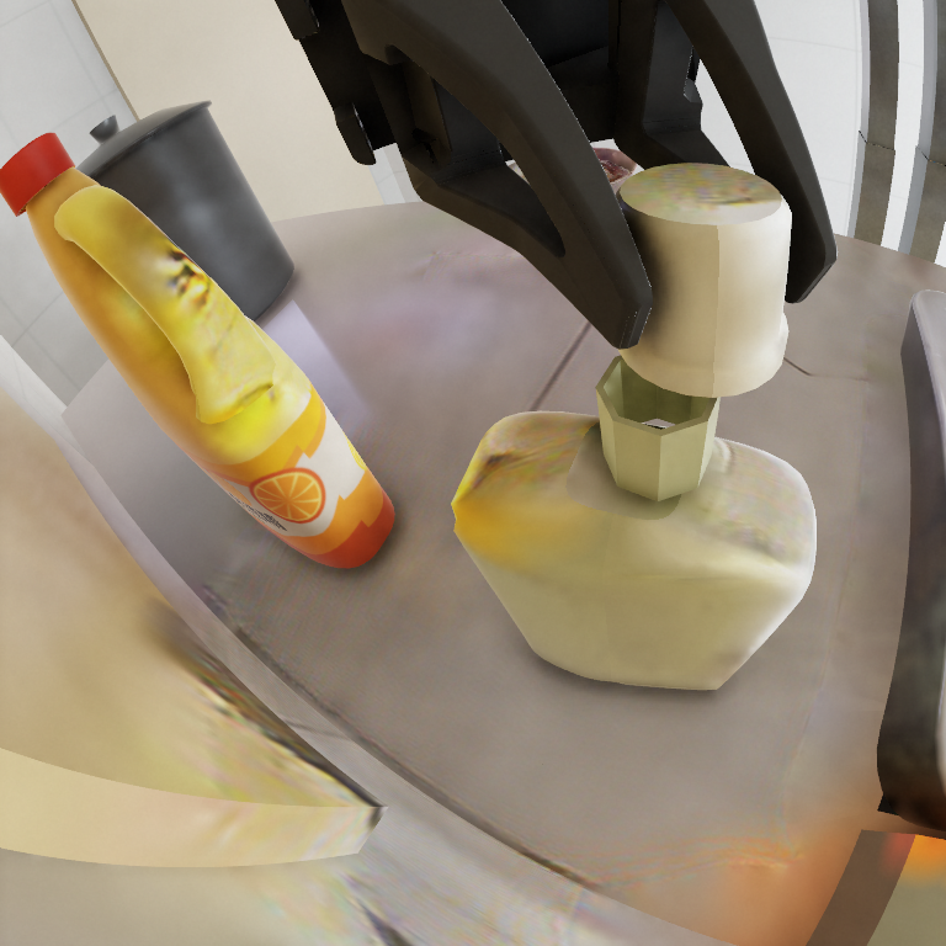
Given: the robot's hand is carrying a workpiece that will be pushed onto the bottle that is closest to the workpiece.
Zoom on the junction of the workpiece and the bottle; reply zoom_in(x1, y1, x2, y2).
zoom_in(420, 110, 840, 530)
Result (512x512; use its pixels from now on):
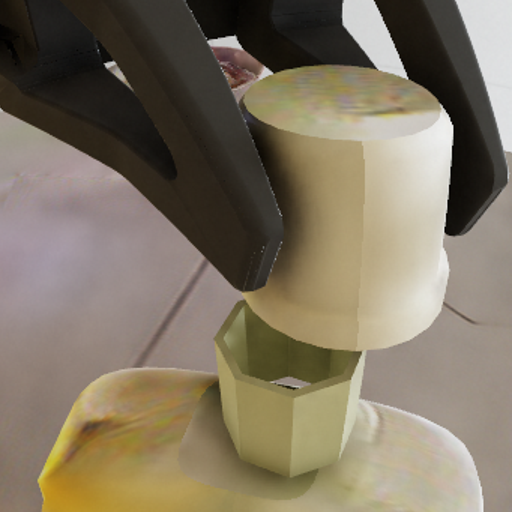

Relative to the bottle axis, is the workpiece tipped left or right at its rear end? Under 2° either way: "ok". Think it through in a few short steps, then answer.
Lower end at (342, 273)
20 mm back along its center line: (343, 146)
If it were straight, that would be at (344, 144)
The difference has a component of 0.5 px left
At about 8.18 px/mm, that's 0.5 / 8.18 = 0.1 mm
Its rear end leans asin(0.1 / 20) = 0° that way
Final answer: ok

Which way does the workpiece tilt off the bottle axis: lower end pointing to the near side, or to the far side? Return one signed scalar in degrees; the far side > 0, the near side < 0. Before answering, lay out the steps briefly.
If it were straight, the workpiece would be seen about 52° from end-on
It's seen about 51° from end-on
Its rear end leans 52 - 51 = 1° to the near side, so its lower end points to the far side
Final answer: 1

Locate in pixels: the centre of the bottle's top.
(291, 337)

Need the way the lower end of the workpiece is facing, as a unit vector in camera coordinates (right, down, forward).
[0.29, 0.57, 0.77]

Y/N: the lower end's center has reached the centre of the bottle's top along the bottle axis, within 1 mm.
No

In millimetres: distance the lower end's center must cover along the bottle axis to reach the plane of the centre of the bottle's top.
12.7 mm

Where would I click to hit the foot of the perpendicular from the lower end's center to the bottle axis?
(290, 273)

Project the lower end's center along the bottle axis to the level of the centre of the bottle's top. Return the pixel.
(337, 337)

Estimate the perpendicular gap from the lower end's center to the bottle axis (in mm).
7.4 mm
